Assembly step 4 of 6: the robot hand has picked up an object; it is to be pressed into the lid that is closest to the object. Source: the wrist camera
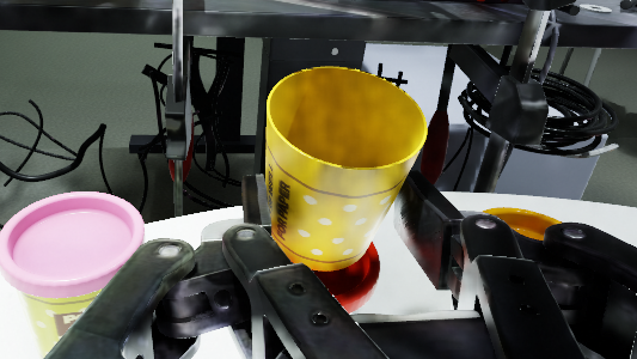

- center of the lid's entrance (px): (308, 248)
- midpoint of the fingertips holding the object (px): (326, 196)
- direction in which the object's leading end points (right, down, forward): [-0.06, 0.75, 0.66]
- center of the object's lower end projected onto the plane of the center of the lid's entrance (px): (315, 238)
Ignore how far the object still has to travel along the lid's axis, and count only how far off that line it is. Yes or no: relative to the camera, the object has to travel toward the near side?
Yes
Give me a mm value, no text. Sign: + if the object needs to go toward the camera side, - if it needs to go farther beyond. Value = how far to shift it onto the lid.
7
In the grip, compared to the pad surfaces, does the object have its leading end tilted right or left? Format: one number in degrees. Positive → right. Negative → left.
-4
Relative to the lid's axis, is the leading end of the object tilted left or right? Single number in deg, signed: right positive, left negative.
-3
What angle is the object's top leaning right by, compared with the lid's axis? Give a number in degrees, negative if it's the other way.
3
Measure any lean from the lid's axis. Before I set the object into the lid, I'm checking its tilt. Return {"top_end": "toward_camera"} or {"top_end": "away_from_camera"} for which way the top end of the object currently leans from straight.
{"top_end": "toward_camera"}
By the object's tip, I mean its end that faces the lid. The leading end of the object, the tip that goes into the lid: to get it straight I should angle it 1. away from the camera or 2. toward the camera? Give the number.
2
